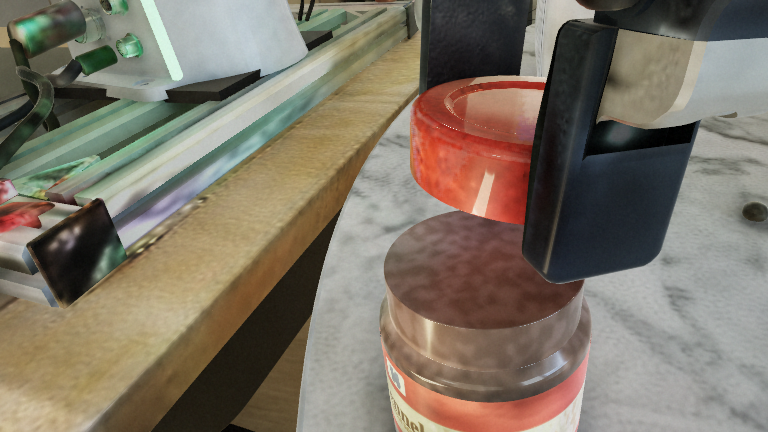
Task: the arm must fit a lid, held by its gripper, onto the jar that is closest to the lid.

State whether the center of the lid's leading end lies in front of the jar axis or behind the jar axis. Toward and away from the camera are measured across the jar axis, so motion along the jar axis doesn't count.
behind
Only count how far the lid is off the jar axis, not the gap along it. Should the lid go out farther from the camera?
No
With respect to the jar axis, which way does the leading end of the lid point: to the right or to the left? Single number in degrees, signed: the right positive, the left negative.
-6
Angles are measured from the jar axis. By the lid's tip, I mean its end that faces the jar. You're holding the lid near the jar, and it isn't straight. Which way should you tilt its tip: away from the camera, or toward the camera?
away
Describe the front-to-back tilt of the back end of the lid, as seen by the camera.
Leaning away from the camera
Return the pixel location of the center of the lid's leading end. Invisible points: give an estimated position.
(522, 169)
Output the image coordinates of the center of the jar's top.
(480, 259)
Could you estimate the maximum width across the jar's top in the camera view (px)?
201
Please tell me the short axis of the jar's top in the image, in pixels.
122
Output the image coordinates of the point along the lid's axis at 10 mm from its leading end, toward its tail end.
(529, 119)
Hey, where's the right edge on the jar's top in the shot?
(586, 262)
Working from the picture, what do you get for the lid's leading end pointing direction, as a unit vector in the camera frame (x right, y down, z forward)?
[0.00, 0.87, 0.50]
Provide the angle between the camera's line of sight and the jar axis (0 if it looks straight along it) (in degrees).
53
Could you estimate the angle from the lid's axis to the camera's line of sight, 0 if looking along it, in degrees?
66
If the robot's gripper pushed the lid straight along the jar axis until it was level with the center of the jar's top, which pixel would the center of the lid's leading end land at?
(520, 238)
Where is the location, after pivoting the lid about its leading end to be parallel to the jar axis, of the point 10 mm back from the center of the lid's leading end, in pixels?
(523, 120)
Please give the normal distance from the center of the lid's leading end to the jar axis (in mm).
10.9
